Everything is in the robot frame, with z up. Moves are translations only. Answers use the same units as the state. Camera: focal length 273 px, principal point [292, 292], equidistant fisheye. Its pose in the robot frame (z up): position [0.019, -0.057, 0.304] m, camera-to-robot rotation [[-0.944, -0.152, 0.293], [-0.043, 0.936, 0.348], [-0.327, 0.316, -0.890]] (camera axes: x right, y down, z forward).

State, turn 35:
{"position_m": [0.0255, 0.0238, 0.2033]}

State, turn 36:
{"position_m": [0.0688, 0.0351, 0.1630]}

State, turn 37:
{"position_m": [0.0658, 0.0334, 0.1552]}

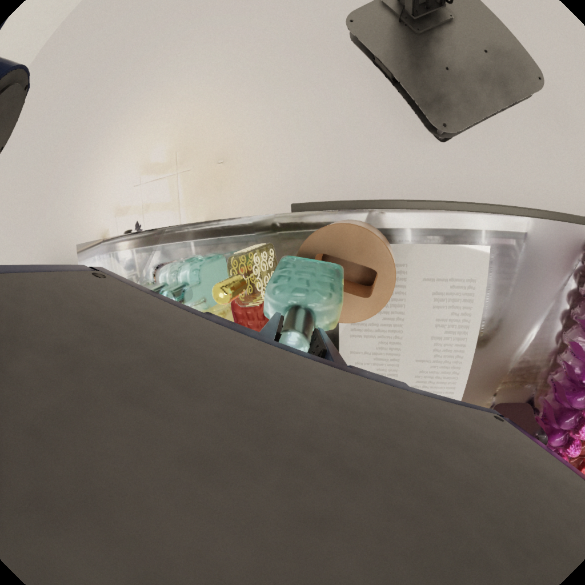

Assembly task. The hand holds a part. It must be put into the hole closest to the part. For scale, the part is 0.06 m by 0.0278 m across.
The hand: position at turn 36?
[0.0688, 0.0351, 0.1630]
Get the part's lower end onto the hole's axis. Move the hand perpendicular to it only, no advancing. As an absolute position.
[0.0358, 0.0355, 0.1552]
